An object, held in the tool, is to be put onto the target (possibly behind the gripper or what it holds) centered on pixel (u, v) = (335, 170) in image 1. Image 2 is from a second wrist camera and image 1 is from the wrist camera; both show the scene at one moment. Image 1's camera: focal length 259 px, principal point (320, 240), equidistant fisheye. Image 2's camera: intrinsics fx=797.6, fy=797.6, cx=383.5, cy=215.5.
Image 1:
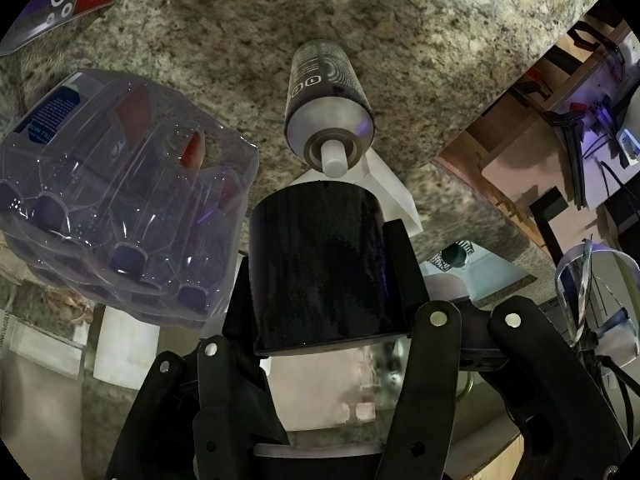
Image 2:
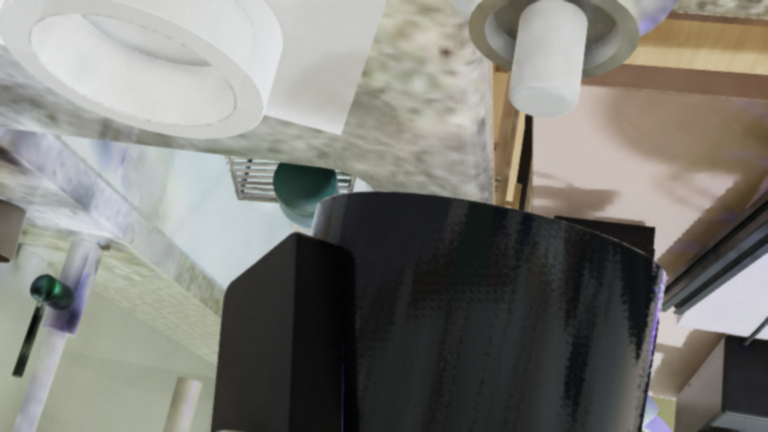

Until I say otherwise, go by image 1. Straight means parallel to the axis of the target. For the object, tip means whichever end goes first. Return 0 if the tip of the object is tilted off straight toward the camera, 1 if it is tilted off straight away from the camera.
0
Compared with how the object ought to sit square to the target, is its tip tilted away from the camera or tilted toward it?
Toward it
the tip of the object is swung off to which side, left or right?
left
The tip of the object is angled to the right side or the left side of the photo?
It is angled to the left side.
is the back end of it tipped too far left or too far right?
right
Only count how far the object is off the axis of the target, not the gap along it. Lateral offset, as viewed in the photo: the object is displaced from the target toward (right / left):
Left
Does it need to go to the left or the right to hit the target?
right
